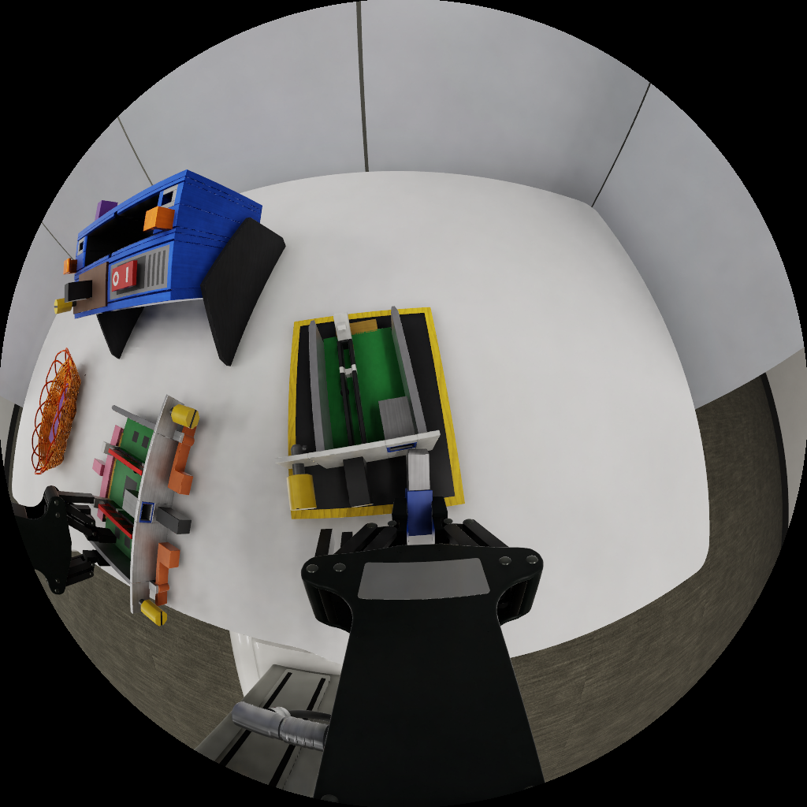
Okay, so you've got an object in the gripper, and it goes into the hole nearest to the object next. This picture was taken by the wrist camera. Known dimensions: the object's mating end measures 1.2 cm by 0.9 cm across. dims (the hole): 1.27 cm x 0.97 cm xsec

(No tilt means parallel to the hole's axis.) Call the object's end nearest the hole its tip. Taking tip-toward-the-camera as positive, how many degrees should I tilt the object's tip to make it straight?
-12 degrees

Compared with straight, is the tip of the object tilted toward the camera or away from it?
The tip is tilted 12° toward the camera.

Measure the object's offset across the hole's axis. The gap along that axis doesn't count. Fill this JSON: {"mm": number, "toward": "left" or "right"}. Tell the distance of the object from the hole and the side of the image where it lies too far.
{"mm": 8.4, "toward": "right"}

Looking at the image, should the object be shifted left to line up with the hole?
Yes

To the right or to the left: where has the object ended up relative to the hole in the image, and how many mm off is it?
To the right, 8.4 mm

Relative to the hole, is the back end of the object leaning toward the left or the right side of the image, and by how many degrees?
Toward the left side, 10 degrees
